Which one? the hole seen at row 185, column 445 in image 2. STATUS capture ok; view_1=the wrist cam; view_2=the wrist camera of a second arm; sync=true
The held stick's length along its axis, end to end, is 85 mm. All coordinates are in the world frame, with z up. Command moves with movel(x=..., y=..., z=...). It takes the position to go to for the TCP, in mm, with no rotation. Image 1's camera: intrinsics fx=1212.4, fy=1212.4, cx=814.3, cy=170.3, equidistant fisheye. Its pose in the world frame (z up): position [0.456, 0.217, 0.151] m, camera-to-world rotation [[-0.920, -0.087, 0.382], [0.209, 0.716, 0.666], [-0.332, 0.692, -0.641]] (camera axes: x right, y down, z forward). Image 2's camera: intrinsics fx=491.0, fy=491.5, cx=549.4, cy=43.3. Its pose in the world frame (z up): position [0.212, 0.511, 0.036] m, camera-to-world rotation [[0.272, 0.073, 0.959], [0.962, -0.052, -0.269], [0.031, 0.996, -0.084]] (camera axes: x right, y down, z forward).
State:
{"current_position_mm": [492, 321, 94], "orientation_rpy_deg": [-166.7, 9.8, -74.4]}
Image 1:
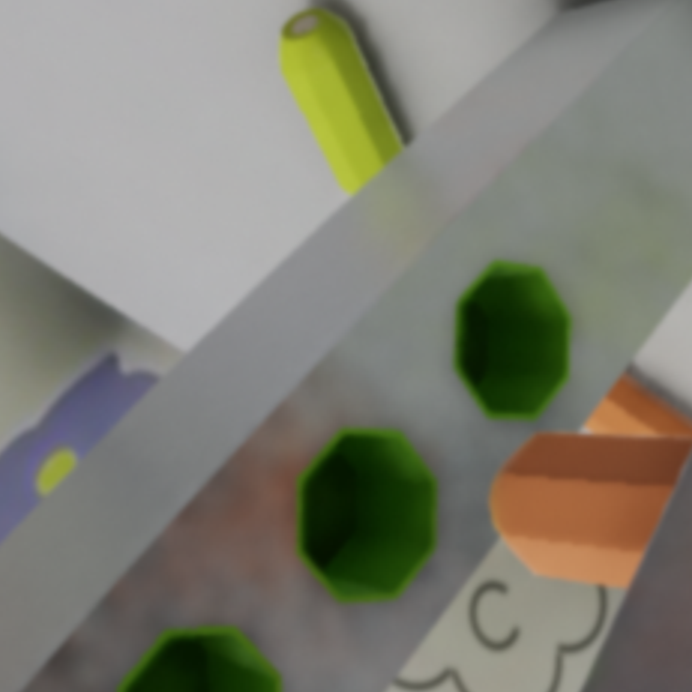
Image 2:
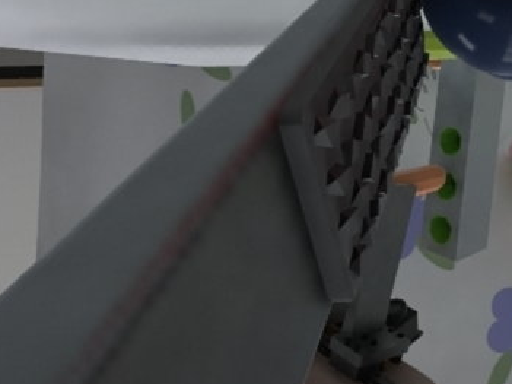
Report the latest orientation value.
[-166.7, 9.8, -74.4]
